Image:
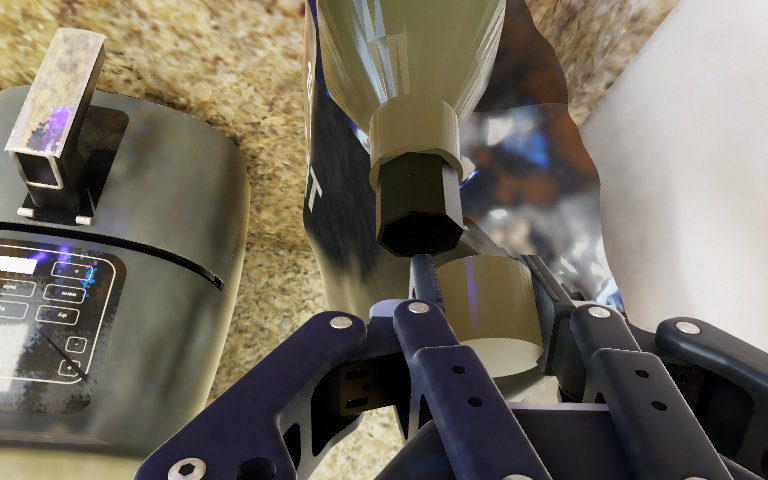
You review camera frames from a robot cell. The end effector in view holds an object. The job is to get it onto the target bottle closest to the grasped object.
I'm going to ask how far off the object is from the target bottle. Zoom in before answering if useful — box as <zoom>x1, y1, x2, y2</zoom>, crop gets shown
<zoom>330, 100, 660, 430</zoom>
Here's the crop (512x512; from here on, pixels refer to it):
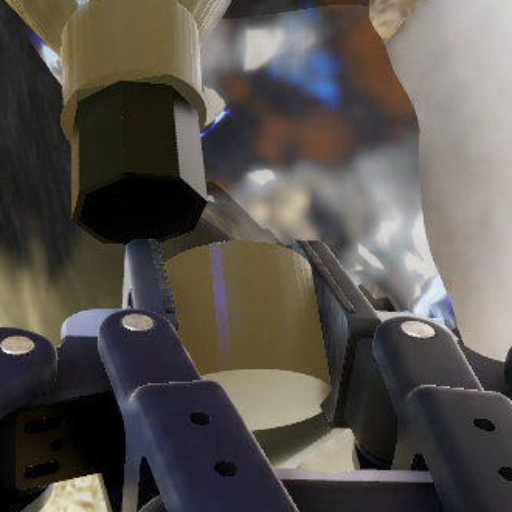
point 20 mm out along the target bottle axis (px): [143, 305]

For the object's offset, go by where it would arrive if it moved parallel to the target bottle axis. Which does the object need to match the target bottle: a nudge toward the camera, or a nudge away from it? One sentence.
It needs a nudge toward the camera.

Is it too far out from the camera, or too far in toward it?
Too far out from the camera, 15.1 mm.
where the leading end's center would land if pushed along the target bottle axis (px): [225, 244]

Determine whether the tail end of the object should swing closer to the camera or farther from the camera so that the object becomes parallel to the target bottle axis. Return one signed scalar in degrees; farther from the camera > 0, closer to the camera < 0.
+1
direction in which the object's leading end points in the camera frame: [0.01, -0.83, 0.55]
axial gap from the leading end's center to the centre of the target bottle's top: 8.5 mm
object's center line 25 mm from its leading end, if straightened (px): [244, 400]
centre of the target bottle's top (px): [138, 212]
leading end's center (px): [229, 280]
